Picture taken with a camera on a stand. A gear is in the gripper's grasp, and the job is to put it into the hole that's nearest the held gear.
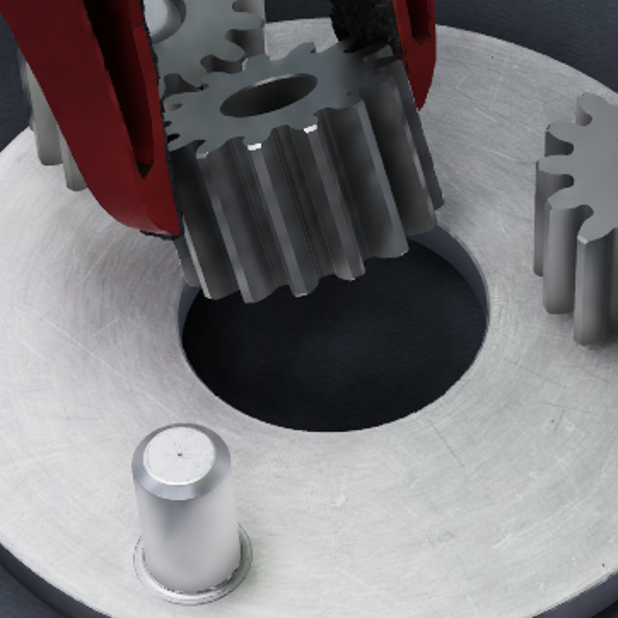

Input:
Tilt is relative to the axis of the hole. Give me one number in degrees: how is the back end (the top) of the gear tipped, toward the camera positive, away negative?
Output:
-26°
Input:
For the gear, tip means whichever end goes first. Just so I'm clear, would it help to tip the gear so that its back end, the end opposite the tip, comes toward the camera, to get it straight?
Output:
Yes
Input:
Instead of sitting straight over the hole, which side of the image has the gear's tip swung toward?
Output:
Right
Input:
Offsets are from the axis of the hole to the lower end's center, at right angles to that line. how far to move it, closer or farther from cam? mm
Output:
farther, 3 mm
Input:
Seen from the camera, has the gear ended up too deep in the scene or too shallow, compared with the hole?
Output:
Too shallow
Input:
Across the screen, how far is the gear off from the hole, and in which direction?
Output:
2 mm to the left
